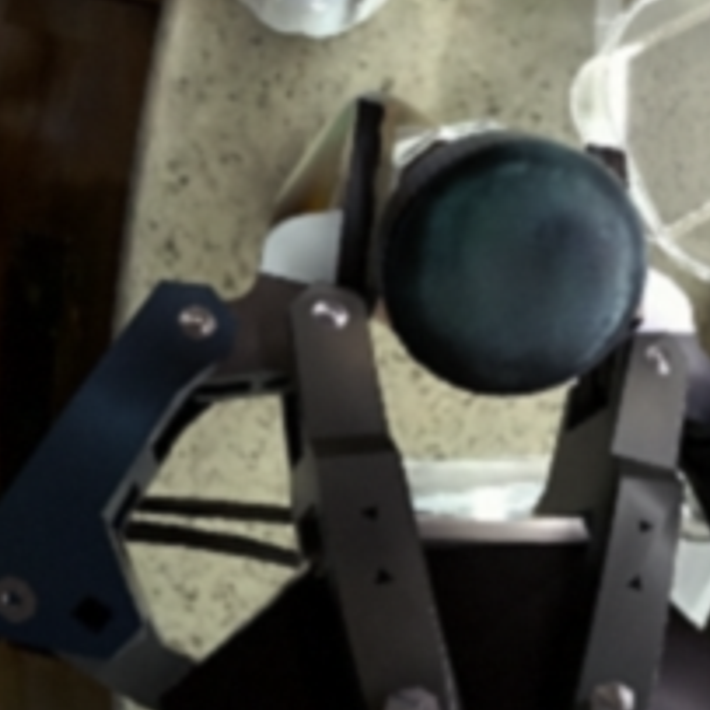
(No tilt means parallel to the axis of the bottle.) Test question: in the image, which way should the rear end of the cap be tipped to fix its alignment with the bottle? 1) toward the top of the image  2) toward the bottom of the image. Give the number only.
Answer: 1
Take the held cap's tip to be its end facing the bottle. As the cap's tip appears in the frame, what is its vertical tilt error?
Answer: Tip tilted up
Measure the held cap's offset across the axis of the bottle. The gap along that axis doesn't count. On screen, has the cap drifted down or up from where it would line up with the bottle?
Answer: Down
